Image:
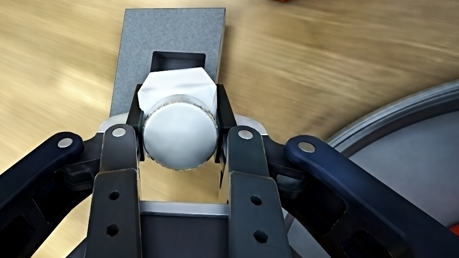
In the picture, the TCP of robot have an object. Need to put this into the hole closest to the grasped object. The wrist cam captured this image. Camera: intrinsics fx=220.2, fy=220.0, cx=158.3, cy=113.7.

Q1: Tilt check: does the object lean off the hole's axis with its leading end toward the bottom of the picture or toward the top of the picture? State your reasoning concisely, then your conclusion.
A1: Leading end at (177, 95)
50 mm back along its center line: (179, 124)
If it were straight, that would be at (155, 79)
The difference has a component of 44.7 px toward the bottom of the picture
At about 2.19 px/mm, that's 44.7 / 2.19 = 20.4 mm
Its back end leans asin(20.4 / 50) = 24° that way, so its leading end points toward the top of the picture
Final answer: Up
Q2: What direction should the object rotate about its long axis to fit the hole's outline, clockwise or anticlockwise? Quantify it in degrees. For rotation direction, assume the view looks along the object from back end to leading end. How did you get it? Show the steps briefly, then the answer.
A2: Across its leading end, its midline runs from (152, 97) to (204, 93)
Matched to the hole, that would run from (152, 93) to (203, 97)
So it's rolled about 11° anticlockwise
Final answer: 11° clockwise
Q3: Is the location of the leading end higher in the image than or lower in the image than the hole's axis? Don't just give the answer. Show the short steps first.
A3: Leading end at (177, 95), hole at (174, 79)
Gap along the axis ≈ 14.3 mm
Pushed straight in, it lands at (181, 98)
Its miss has a component of 19.5 px toward the bottom of the picture
Scale that way ≈ 1.34 px/mm
Offset = 19.5 / 1.34 = 14.6 mm
Final answer: Lower
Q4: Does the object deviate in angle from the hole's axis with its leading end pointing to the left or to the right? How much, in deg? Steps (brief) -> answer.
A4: Leading end at (177, 95)
50 mm back along its center line: (179, 124)
If it were straight, that would be at (155, 79)
The difference has a component of 20.8 px to the right
At about 2.14 px/mm, that's 20.8 / 2.14 = 9.7 mm
Its back end leans asin(9.7 / 50) = 11° that way, so its leading end points to the left
Final answer: 11° left
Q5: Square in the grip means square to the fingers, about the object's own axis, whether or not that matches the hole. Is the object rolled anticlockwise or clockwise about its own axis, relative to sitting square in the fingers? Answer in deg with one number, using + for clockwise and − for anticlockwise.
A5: -6
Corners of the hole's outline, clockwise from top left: (153, 51), (206, 53), (198, 109), (145, 102)
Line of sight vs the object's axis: 16°
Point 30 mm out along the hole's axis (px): (164, 68)
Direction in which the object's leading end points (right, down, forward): [0.07, -0.35, 0.93]
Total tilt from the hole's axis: 27°
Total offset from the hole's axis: 15.4 mm
